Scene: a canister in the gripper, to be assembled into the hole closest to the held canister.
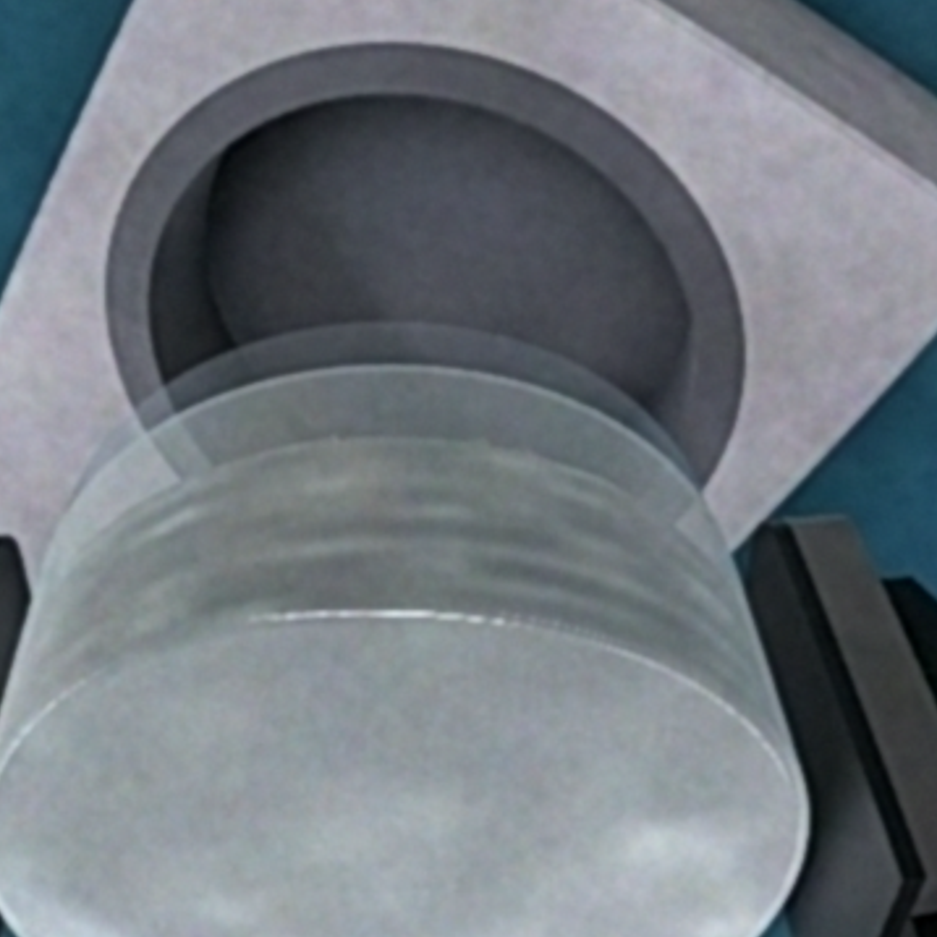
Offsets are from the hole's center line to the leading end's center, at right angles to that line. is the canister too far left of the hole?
no
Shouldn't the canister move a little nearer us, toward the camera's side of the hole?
Yes
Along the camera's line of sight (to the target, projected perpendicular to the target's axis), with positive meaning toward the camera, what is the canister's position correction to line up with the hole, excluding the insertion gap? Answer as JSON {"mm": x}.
{"mm": 3}
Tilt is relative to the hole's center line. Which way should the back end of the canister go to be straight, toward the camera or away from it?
Away from the camera, by 3°.
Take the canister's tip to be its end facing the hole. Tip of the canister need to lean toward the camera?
Yes
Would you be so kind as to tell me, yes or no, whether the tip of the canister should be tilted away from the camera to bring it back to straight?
No
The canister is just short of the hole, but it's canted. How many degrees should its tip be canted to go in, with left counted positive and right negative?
-13°
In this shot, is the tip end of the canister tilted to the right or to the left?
It's tilted to the left.
